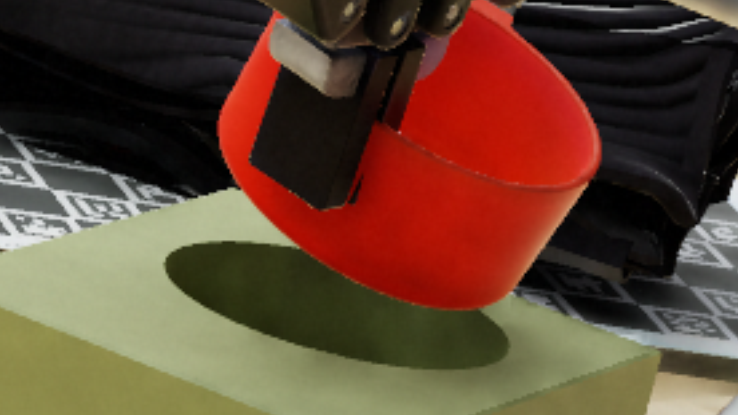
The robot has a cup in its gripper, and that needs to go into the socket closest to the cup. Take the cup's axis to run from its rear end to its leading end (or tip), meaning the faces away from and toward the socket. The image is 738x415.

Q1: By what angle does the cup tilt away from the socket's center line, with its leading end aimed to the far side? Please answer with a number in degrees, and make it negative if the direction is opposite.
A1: 12

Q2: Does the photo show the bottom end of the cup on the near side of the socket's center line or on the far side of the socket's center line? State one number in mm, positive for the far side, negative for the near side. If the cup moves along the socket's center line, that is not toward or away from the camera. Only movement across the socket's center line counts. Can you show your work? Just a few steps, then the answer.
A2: Leading end at (364, 204), socket at (337, 304)
Gap along the axis ≈ 19.7 mm
Pushed straight in, it lands at (341, 294)
Its miss has a component of 11.0 px to the far side
Scale that way ≈ 1.32 px/mm
Offset = 11.0 / 1.32 = 8.3 mm
Answer: 8.3

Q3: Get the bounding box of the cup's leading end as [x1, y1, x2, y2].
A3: [215, 97, 511, 314]

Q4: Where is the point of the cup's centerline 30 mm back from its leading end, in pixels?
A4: (433, 93)

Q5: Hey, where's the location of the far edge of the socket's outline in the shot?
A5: (348, 258)

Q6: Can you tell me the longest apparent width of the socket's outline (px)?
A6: 354 px

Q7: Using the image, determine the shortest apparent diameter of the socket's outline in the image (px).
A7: 97 px

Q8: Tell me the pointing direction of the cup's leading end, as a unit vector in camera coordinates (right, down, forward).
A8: [-0.46, 0.76, 0.46]

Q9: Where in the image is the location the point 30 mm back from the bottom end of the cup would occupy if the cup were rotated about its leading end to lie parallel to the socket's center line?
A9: (398, 67)
